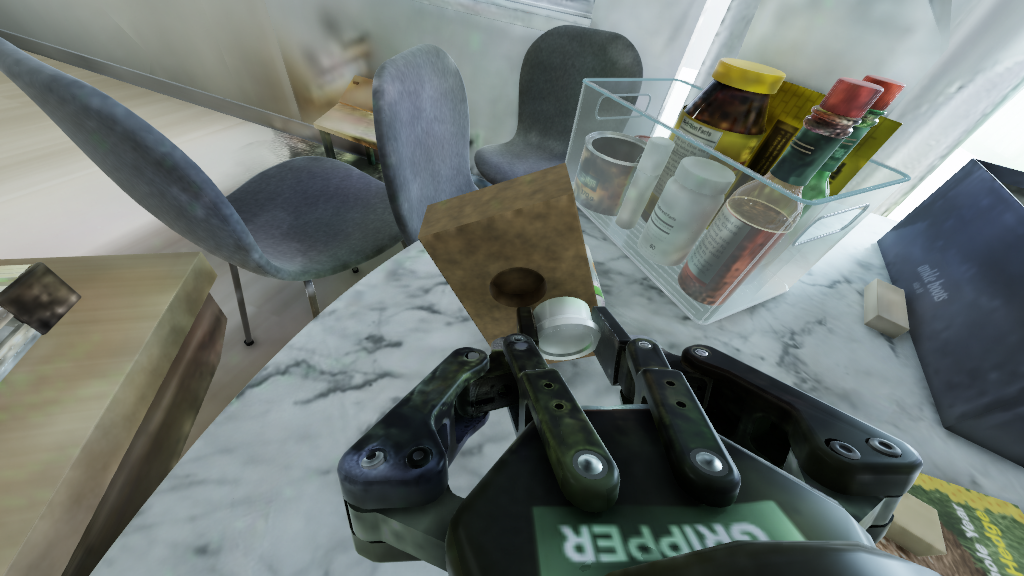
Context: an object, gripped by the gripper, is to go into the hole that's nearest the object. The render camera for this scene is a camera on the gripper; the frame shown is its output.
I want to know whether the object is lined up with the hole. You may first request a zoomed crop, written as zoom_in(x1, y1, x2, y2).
zoom_in(430, 160, 650, 380)
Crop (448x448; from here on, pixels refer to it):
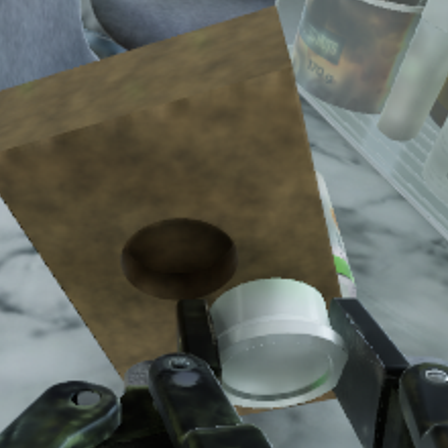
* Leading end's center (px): x=266, y=313
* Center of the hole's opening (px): x=179, y=262
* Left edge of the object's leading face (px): x=207, y=319
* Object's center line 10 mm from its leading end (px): x=271, y=348
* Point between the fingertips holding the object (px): x=264, y=332
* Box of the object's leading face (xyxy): [207, 277, 325, 345]
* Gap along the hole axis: 16.4 mm
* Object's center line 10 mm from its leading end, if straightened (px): x=270, y=346
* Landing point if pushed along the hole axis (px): x=259, y=265
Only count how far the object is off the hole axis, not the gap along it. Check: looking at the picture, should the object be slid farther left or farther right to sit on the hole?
Farther left
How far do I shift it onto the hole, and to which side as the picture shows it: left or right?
20.6 mm to the left
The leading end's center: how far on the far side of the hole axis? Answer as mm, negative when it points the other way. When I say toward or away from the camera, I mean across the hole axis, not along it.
+4.1
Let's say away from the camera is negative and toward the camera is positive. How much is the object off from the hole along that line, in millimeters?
-4.1 mm
